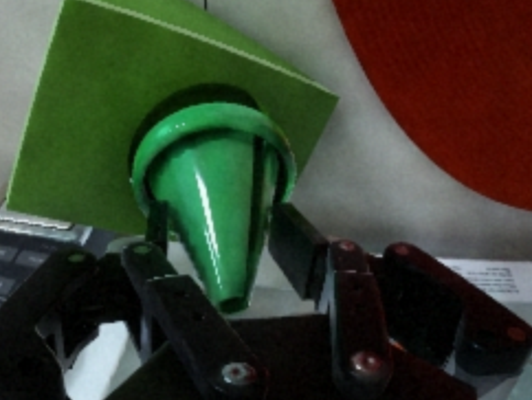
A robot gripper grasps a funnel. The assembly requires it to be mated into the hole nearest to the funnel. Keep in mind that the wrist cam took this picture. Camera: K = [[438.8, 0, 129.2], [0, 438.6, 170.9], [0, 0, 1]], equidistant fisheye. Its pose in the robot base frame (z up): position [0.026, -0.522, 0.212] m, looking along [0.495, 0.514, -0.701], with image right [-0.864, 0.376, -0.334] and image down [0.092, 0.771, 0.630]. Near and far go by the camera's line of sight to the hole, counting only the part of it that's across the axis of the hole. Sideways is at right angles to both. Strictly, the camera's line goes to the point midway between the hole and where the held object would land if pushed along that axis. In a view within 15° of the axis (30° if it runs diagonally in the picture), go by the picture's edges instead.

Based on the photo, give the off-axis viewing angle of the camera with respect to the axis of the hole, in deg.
33.9°
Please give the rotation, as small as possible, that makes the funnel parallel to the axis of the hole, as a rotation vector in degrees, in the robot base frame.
[4, -15, 3]
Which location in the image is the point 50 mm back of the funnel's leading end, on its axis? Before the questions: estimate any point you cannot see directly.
x=226, y=261
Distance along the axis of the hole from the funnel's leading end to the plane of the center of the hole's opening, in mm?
10.4 mm
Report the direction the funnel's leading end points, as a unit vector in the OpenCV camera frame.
[0.04, -0.64, 0.76]
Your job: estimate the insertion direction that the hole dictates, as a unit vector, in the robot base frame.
[0.53, 0.00, -0.85]
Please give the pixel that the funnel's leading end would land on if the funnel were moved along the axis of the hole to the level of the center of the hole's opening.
x=205, y=159
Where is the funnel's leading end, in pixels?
x=213, y=170
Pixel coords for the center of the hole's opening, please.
x=204, y=157
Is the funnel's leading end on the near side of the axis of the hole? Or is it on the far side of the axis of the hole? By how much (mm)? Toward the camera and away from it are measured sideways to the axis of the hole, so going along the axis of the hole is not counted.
far side, 1.6 mm
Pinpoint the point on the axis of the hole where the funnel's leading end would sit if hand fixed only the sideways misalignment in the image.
x=212, y=168
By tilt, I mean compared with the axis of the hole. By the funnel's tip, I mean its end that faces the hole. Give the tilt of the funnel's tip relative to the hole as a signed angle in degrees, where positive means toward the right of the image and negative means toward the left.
+16.0°
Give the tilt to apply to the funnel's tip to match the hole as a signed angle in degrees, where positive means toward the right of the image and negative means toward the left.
-16.0°
